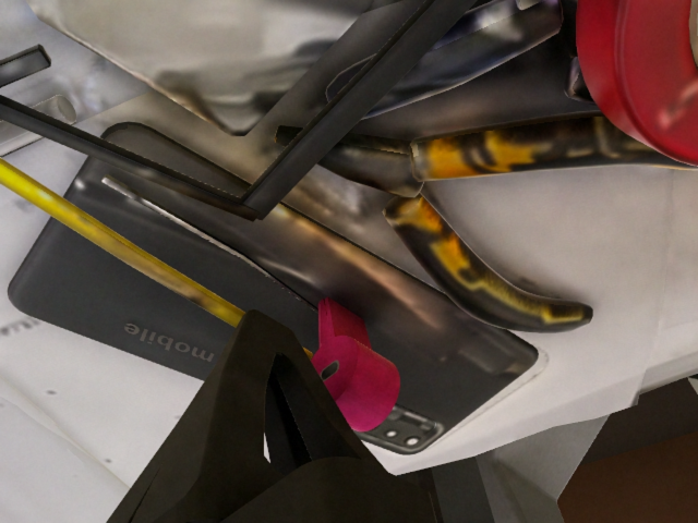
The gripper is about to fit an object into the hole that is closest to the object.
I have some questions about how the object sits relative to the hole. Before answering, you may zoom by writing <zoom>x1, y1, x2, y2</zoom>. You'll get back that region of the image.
<zoom>260, 330, 370, 440</zoom>
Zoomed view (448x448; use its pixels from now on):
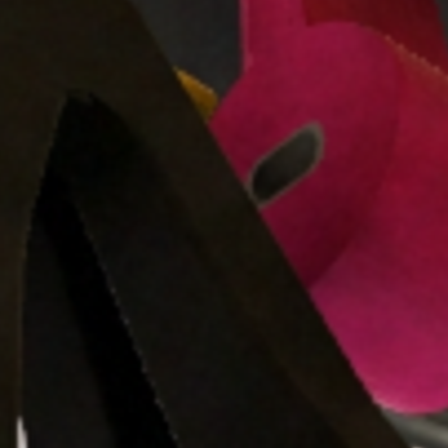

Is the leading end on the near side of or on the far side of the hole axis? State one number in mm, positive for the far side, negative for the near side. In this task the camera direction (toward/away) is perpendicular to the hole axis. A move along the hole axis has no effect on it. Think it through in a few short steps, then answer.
Leading end at (194, 120), hole at (284, 166)
Gap along the axis ≈ 8.2 mm
Pushed straight in, it lands at (281, 170)
Its miss has a component of 0.2 px to the far side
Scale that way ≈ 8.37 px/mm
Offset = 0.2 / 8.37 = 0.0 mm
Answer: 0.0

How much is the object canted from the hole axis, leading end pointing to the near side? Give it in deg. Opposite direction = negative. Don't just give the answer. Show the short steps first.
Leading end at (194, 120)
10 mm back along its center line: (81, 50)
If it were straight, that would be at (81, 56)
The difference has a component of 3.7 px to the far side
At about 7.66 px/mm, that's 3.7 / 7.66 = 0.5 mm
Its back end leans asin(0.5 / 10) = 3° that way, so its leading end points to the near side
Answer: +3

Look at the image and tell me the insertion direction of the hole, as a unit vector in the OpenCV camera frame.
[0.70, 0.50, 0.52]

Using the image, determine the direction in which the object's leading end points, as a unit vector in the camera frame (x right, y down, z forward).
[0.71, 0.53, 0.47]

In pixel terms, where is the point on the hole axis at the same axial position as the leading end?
(197, 116)

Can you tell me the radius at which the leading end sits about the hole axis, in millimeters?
0.3
